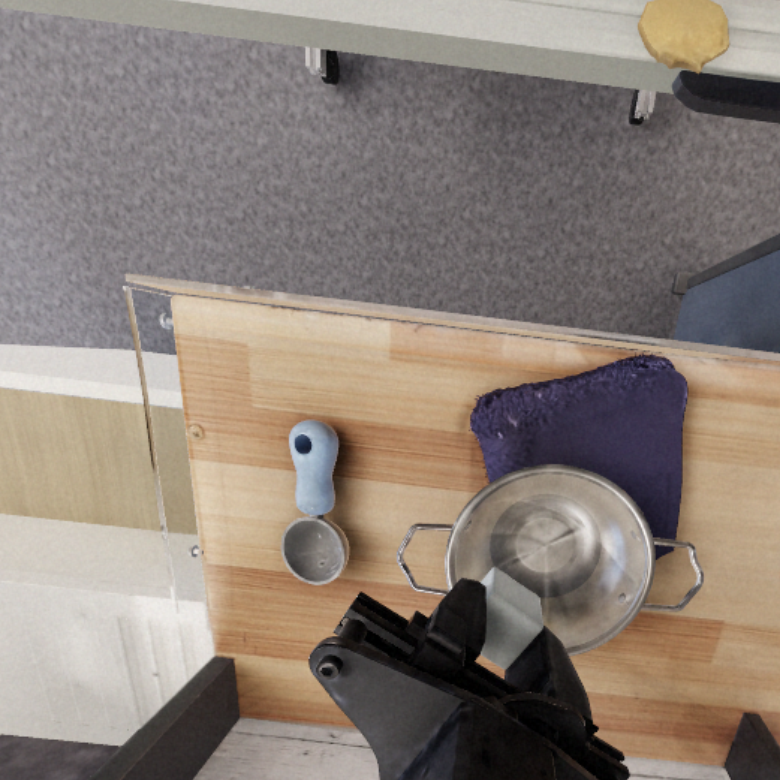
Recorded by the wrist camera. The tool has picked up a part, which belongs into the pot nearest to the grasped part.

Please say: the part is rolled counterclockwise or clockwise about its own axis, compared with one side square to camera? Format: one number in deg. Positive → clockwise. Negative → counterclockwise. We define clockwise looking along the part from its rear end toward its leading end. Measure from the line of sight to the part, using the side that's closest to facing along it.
34

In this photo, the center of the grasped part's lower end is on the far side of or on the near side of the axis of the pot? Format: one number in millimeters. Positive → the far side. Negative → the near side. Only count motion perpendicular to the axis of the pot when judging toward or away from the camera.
1.5

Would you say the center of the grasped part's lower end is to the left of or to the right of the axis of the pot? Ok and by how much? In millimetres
left, 22.8 mm

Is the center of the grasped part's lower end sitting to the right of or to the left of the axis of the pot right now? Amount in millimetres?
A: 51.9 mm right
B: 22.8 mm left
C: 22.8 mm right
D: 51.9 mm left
B
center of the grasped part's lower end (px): x=500, y=602
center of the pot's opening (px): x=549, y=570
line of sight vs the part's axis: 28°
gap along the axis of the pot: 24.4 mm
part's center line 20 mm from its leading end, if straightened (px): x=499, y=628
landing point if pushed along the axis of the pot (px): x=501, y=576
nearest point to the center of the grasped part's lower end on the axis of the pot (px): x=554, y=595
